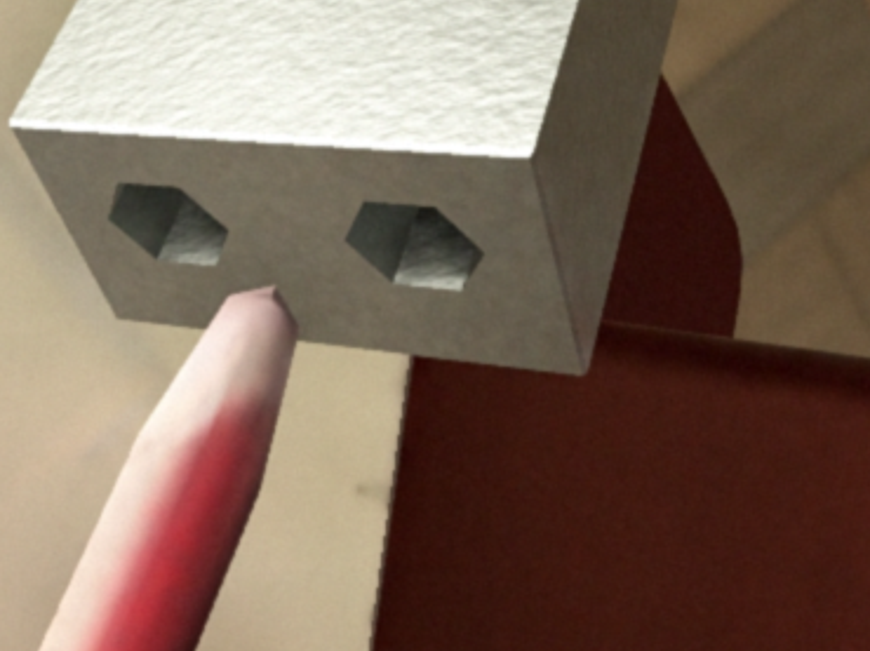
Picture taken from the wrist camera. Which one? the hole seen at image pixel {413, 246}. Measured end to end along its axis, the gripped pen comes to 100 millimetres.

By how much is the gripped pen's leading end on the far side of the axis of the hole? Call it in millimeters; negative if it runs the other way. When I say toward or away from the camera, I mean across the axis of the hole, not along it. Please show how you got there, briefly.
Leading end at [275, 285], hole at [413, 246]
Gap along the axis ≈ 10.5 mm
Pushed straight in, it lands at [321, 171]
Its miss has a component of 38.8 px towards the camera
Scale that way ≈ 7.99 px/mm
Offset = 38.8 / 7.99 = 4.9 mm
So: -4.9
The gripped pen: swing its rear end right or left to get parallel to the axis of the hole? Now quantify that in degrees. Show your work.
Leading end at [275, 285]
20 mm back along its center line: [163, 546]
If it were straight, that would be at [172, 542]
The difference has a component of 8.4 px left
At about 16.3 px/mm, that's 8.4 / 16.3 = 0.5 mm
Its rear end leans asin(0.5 / 20) = 1° that way, so its leading end points right
So: Right, 1 degree
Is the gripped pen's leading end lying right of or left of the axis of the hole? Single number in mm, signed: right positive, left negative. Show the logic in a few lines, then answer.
Leading end at [275, 285], hole at [413, 246]
Gap along the axis ≈ 10.5 mm
Pushed straight in, it lands at [321, 171]
Its miss has a component of 112.3 px left
Scale that way ≈ 13.72 px/mm
Offset = 112.3 / 13.72 = 8.2 mm
So: -8.2
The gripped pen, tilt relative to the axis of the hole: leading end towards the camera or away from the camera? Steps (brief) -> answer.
If it were straight, the gripped pen would be seen about 58° from end-on
It's seen about 61° from end-on
Its rear end leans 61 - 58 = 3° away from the camera, so its leading end points towards the camera
So: Towards
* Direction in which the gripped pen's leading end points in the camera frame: [0.38, -0.75, 0.54]
